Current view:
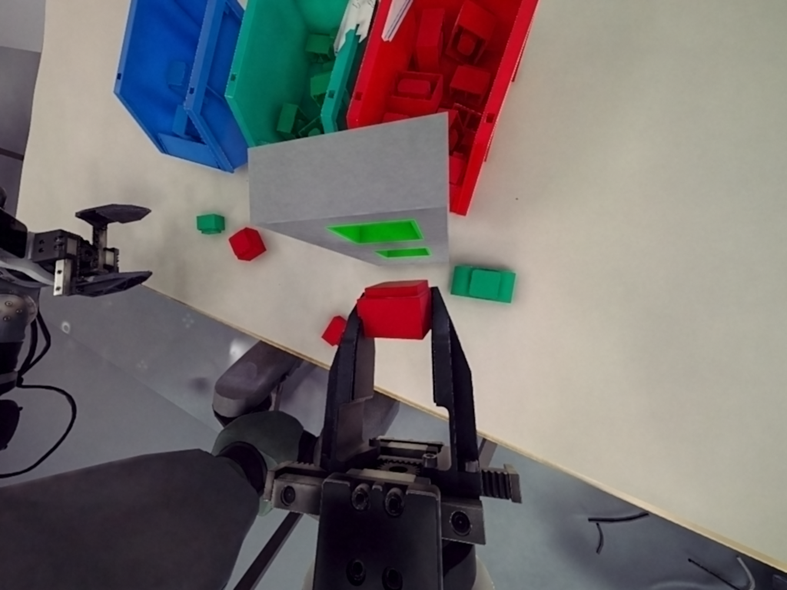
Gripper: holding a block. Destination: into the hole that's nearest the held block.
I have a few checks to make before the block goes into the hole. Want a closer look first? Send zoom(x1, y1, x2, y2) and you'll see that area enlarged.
zoom(260, 150, 490, 380)
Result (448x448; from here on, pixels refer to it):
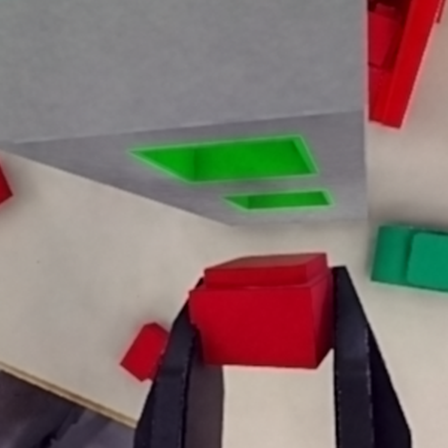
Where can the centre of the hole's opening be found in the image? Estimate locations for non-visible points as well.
[234, 164]
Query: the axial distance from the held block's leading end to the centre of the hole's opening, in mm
25.3
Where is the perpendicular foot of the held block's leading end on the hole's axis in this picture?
[236, 260]
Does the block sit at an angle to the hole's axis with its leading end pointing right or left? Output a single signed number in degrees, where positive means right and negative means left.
-5
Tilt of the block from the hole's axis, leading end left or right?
Left
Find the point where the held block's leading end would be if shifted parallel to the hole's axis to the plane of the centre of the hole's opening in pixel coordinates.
[265, 161]
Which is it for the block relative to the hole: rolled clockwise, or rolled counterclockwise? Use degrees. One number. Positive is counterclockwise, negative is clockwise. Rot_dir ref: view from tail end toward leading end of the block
10
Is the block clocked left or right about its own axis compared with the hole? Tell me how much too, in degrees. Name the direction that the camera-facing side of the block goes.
10° left
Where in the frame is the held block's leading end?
[267, 260]
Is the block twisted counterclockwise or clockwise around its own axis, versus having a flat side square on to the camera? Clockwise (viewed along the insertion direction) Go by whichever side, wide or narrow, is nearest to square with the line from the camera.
Counterclockwise
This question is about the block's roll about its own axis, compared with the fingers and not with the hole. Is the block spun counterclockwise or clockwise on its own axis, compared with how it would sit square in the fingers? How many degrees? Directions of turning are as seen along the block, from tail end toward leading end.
9° counterclockwise
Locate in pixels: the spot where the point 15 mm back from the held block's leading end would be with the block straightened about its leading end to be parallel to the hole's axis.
[268, 318]
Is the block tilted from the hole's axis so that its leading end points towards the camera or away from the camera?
Towards
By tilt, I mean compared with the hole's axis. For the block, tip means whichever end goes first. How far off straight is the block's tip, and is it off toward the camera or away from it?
8°, toward the camera
